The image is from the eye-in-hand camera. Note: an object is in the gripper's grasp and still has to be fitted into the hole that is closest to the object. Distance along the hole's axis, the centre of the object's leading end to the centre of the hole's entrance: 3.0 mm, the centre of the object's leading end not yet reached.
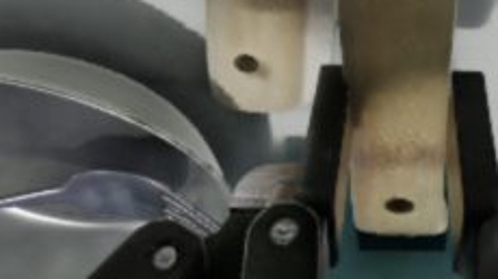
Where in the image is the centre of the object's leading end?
(401, 226)
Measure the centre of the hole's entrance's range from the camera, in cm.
19.6 cm
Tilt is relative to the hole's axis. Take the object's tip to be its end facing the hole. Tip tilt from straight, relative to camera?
4° away from the camera.
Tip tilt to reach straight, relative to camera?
4° toward the camera.
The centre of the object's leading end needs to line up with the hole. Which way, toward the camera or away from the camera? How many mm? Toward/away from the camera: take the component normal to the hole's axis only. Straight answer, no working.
Toward, 1.7 mm
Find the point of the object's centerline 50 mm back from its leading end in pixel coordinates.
(400, 128)
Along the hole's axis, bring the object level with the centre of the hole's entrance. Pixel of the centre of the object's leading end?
(401, 232)
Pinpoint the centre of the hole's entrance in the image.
(402, 237)
